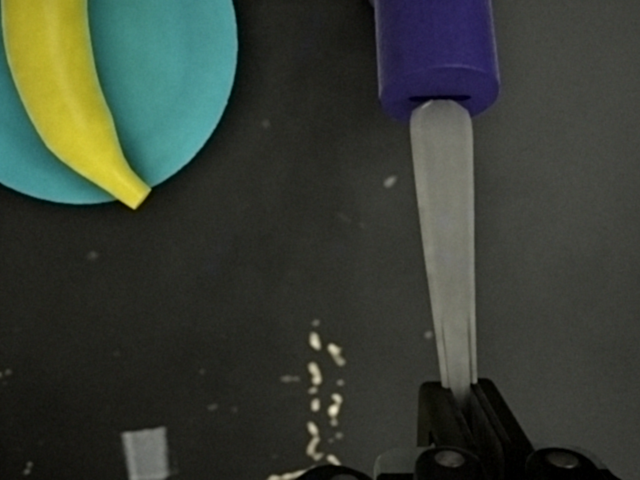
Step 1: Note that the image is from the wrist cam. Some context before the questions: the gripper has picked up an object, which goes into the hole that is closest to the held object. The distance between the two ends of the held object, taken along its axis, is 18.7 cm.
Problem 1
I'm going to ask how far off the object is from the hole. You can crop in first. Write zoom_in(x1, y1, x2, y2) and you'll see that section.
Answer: zoom_in(270, 40, 570, 340)
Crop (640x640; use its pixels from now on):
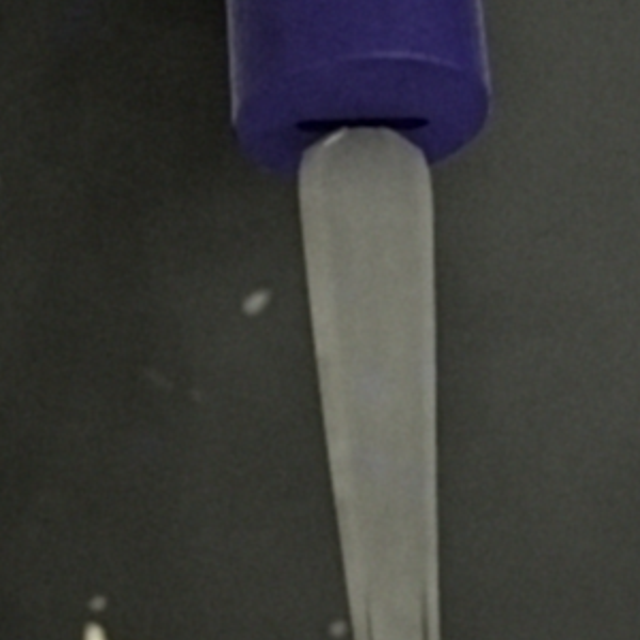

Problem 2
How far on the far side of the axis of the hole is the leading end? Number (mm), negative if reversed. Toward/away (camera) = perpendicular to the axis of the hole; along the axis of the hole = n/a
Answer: -0.6

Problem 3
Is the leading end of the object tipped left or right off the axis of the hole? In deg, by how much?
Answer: 1° right

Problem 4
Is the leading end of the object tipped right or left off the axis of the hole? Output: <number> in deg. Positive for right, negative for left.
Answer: 1

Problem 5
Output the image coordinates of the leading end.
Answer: (361, 130)

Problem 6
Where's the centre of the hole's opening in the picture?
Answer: (361, 124)

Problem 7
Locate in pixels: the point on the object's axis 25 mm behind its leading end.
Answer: (373, 319)

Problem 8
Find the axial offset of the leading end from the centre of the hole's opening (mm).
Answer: 1.1
